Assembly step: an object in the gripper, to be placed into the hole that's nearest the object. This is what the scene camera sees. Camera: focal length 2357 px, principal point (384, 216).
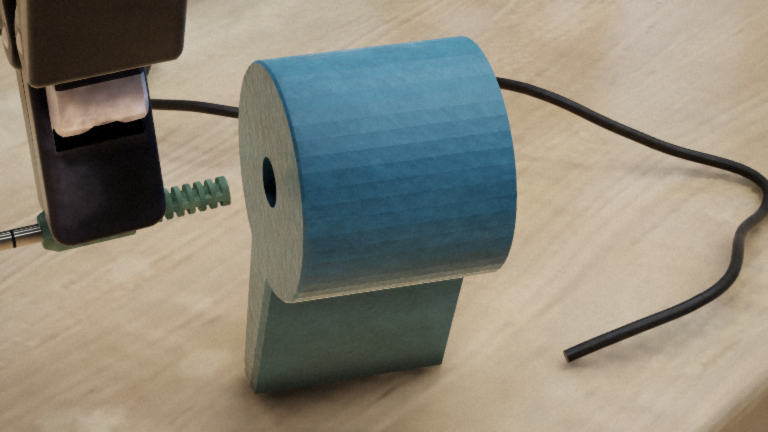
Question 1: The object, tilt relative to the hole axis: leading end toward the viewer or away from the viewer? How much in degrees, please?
Toward, 2°

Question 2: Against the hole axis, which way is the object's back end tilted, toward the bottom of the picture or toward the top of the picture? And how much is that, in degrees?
Down, 5°

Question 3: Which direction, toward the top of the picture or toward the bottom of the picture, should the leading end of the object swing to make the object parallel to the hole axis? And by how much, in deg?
Down, 5°
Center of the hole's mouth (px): (269, 182)
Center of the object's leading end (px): (226, 190)
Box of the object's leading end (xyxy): [222, 175, 231, 204]
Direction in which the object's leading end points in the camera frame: [0.94, -0.22, 0.25]
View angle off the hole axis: 76°
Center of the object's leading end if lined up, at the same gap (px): (226, 188)
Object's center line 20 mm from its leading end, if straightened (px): (124, 204)
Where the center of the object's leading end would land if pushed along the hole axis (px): (270, 184)
